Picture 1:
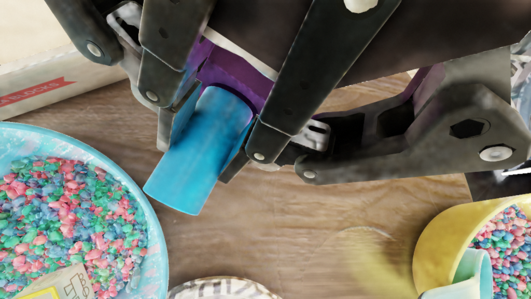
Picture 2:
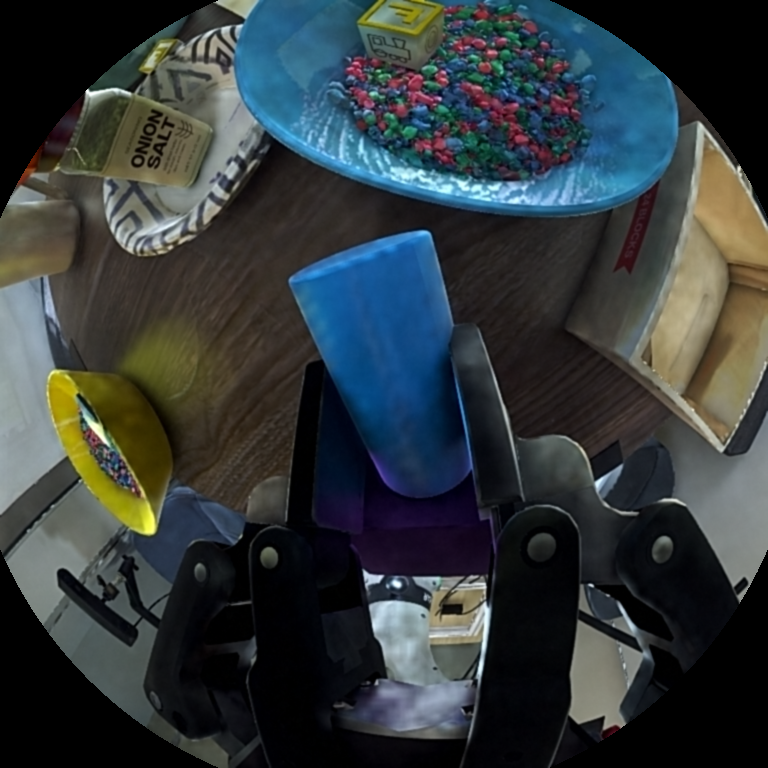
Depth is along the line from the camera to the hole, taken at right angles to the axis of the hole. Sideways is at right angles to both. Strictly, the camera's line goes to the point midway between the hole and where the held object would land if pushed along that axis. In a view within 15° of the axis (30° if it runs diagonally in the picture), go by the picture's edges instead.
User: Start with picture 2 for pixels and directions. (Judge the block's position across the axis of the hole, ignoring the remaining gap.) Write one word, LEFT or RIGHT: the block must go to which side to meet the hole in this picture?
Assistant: LEFT
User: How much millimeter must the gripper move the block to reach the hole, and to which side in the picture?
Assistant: 1 mm to the left
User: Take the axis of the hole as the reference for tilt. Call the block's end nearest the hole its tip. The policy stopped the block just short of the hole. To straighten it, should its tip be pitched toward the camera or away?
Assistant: Its tip should be pitched away from the camera.
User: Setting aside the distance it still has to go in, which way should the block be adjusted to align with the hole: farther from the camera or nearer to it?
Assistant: Farther
